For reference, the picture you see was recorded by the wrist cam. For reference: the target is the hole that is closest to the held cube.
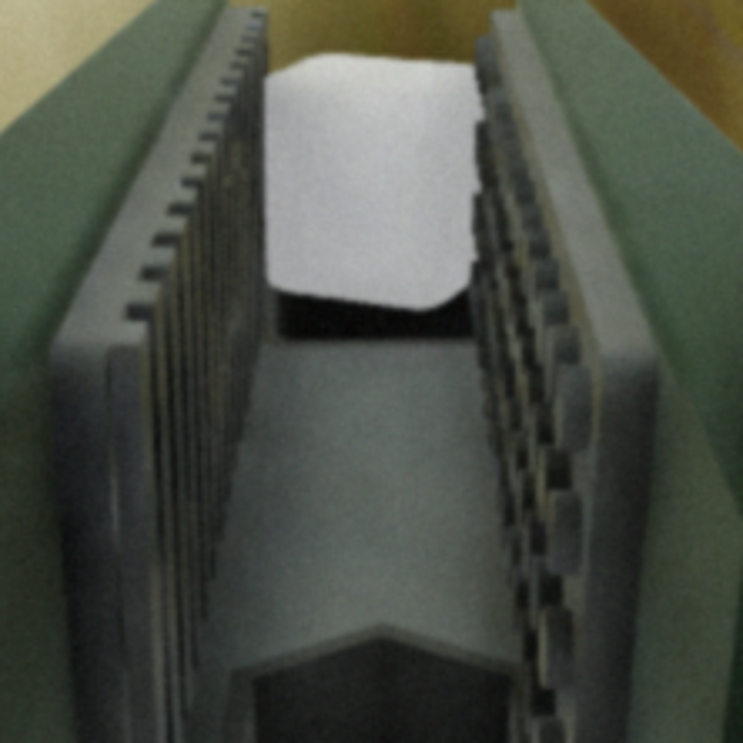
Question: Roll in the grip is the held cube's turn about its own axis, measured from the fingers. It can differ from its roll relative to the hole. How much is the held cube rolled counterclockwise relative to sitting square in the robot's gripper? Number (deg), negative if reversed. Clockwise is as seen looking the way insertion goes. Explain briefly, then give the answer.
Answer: Across its leading end, its midline runs from [285, 269] to [474, 294]
Square in the fingers, that would run from [274, 284] to [480, 278]
So it's rolled about 24° clockwise
Answer: -24
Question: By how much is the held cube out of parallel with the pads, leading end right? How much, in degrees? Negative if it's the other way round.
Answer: 3
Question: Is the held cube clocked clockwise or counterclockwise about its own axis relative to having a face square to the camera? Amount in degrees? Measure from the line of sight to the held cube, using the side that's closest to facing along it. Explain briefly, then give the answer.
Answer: Across its leading end, its midline runs from [285, 269] to [474, 294]
Square to the camera, that would run from [274, 284] to [480, 278]
So it's rolled about 25° clockwise
Answer: Clockwise, 25 degrees
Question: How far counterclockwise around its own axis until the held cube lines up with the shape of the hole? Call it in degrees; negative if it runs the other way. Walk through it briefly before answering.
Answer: Across its leading end, its midline runs from [285, 269] to [474, 294]
Matched to the hole, that would run from [274, 284] to [480, 278]
So it's rolled about 24° clockwise
Answer: 24
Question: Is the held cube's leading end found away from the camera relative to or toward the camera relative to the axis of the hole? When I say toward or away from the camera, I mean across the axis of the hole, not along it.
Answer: Toward
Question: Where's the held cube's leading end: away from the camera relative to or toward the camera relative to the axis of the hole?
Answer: Toward
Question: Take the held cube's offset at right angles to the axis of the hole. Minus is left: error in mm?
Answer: -0.7 mm
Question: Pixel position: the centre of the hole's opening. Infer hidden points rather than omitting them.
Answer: [386, 302]
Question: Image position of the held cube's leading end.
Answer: [377, 281]
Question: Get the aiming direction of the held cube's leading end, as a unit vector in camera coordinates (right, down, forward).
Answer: [0.04, 0.91, 0.42]
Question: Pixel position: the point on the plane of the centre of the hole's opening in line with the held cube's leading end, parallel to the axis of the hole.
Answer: [378, 318]
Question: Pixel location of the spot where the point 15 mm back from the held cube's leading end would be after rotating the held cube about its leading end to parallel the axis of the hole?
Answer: [373, 87]
